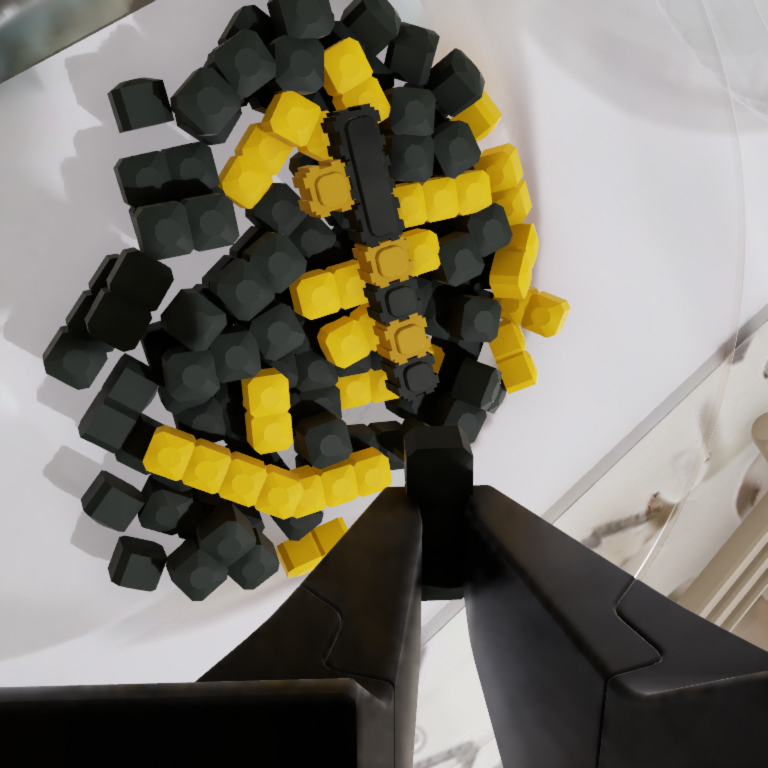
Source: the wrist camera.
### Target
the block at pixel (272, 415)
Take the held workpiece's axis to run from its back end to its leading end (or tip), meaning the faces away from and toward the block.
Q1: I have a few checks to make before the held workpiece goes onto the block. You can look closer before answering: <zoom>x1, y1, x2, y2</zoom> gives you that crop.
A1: <zoom>200, 330, 510, 640</zoom>
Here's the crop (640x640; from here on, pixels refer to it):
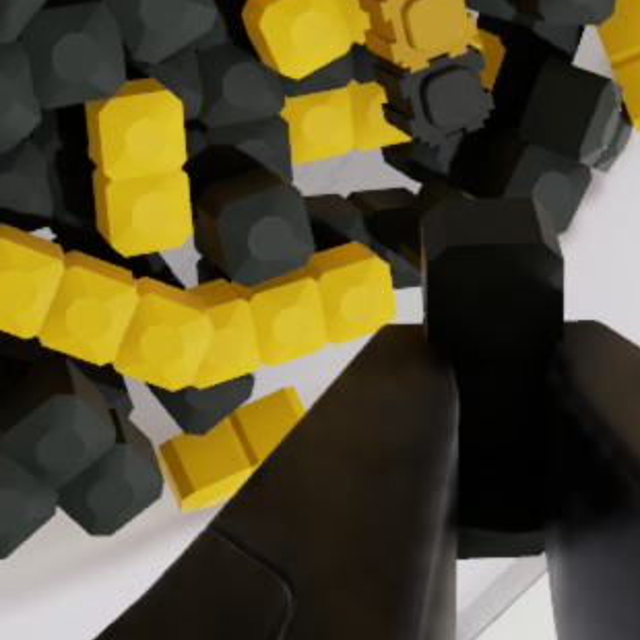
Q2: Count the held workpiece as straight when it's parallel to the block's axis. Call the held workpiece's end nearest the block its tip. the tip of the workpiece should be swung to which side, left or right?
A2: left
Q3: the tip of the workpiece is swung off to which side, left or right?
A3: right
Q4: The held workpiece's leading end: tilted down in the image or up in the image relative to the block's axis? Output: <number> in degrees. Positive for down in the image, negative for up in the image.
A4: -8
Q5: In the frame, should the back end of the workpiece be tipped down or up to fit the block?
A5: up
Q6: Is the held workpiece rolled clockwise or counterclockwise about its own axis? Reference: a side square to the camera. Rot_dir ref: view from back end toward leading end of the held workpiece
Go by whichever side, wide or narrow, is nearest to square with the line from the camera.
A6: clockwise
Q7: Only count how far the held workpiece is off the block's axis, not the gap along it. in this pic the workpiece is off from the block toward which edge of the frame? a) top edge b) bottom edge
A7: b
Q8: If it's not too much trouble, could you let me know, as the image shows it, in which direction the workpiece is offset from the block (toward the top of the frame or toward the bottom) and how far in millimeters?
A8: Toward the bottom of the frame, 1.5 mm
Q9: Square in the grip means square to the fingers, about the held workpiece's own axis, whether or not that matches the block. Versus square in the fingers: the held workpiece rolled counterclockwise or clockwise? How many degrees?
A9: counterclockwise, 1°
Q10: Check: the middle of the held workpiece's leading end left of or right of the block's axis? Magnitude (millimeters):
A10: right, 10.8 mm
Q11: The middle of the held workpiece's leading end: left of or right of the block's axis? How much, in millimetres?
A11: right, 10.8 mm
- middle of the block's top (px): [149, 177]
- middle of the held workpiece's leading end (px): [486, 354]
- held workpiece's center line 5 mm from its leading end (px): [493, 395]
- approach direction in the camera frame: [-0.40, -0.23, 0.89]
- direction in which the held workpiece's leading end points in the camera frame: [-0.03, -0.38, 0.92]
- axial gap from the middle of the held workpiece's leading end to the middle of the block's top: 43.7 mm
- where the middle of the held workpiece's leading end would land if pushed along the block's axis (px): [266, 179]
